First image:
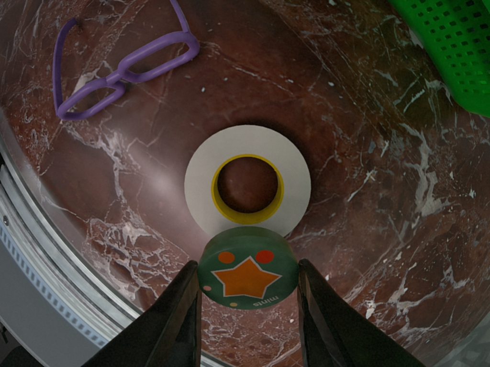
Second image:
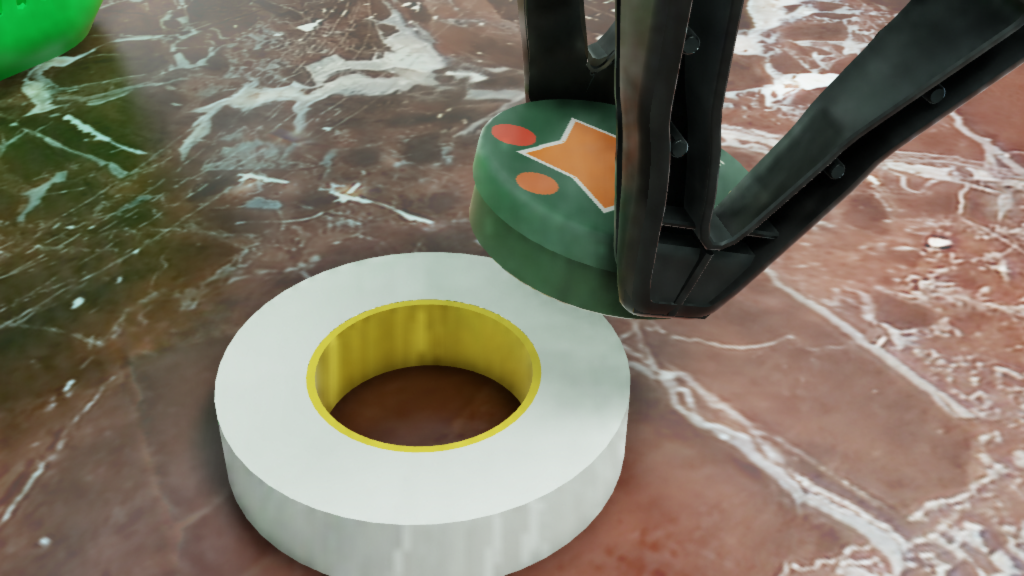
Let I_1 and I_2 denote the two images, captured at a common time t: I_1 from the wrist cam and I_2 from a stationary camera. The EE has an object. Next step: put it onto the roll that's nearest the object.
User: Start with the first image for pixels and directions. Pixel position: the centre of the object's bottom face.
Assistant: [247, 261]
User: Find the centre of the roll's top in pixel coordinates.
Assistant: [247, 190]
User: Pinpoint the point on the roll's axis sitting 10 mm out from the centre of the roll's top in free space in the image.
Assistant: [247, 195]
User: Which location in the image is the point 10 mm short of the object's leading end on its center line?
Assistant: [248, 275]
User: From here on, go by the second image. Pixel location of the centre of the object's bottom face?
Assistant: [601, 242]
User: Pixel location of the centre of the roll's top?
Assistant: [424, 369]
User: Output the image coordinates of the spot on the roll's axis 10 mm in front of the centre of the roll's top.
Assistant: [422, 325]
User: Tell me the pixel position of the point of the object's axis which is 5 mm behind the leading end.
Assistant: [609, 217]
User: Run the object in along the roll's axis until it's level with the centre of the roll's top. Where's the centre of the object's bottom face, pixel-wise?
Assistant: [594, 347]
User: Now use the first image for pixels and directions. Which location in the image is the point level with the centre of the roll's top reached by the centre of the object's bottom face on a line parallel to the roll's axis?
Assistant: [248, 240]
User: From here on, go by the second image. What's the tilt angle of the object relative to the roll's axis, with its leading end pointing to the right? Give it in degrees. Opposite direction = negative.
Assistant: -12
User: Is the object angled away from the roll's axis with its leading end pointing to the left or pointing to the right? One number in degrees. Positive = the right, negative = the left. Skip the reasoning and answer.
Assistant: -12
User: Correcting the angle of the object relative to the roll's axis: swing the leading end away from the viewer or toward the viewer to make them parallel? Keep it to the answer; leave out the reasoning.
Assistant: Away
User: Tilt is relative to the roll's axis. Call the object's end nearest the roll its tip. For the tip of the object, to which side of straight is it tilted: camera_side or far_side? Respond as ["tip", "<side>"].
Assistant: ["tip", "camera_side"]
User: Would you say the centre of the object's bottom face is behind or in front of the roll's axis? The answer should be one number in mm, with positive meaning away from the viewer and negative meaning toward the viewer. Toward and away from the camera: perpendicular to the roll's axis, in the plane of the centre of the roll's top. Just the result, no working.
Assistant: 6.9
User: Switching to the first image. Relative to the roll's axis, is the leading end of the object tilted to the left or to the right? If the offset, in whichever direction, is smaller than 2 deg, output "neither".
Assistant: neither
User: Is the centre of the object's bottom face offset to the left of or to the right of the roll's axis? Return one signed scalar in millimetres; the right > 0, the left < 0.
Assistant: 0.6
